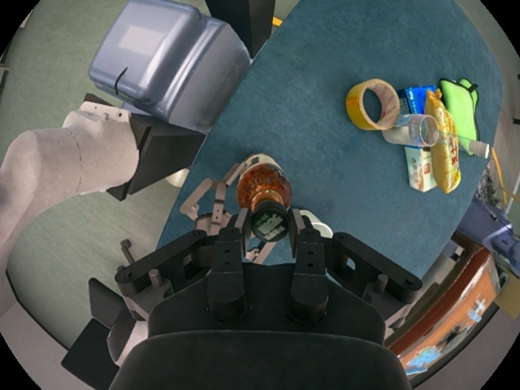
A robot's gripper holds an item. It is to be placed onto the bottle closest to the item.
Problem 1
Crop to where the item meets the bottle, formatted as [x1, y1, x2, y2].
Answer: [230, 160, 330, 260]
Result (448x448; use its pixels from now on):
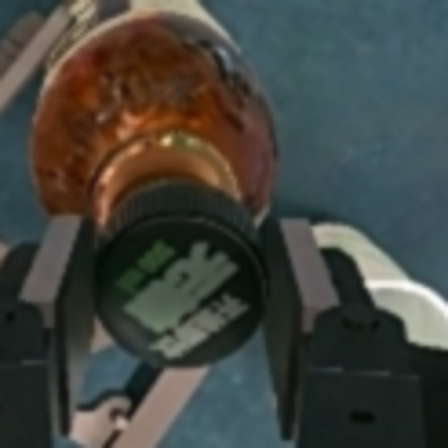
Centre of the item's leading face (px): (179, 257)
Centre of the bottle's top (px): (167, 228)
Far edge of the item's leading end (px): (188, 330)
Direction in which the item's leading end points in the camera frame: [0.06, -0.29, 0.95]
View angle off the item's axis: 23.5°
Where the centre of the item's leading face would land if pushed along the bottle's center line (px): (176, 229)
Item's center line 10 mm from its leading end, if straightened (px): (182, 279)

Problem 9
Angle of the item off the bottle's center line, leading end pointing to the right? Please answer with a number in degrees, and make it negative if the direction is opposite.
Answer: 3.8

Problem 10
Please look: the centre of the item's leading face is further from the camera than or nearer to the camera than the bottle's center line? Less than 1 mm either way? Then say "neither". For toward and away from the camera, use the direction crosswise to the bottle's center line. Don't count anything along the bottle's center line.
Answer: neither

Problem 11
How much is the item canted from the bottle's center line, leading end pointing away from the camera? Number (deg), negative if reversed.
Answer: -0.4

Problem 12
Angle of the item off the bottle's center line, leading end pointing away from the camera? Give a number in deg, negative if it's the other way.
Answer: -0.4
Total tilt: 3.8°
